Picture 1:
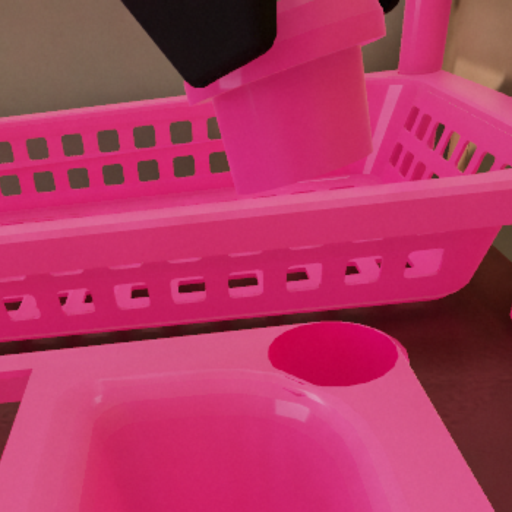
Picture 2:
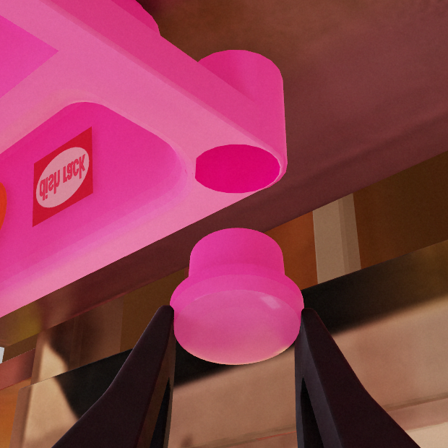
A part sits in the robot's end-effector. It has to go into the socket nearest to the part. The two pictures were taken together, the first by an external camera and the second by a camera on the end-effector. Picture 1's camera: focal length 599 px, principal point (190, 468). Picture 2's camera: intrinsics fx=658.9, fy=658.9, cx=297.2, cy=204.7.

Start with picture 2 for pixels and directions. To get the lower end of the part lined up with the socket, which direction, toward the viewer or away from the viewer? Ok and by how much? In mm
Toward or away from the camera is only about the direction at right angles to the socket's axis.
7.1 mm away
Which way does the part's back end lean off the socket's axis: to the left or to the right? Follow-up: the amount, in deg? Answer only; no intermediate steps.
0 degrees
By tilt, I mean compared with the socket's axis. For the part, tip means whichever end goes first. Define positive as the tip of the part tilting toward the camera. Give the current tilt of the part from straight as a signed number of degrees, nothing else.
-16
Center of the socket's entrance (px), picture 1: (331, 352)
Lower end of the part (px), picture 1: (302, 172)
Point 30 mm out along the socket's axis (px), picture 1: (340, 182)
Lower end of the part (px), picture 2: (236, 260)
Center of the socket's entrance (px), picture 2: (235, 169)
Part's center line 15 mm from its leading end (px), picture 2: (237, 311)
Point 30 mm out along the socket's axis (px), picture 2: (236, 270)
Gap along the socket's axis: 30.8 mm
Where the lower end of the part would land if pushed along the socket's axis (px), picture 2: (236, 154)
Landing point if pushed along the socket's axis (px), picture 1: (299, 342)
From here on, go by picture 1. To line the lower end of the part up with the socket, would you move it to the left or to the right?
Right
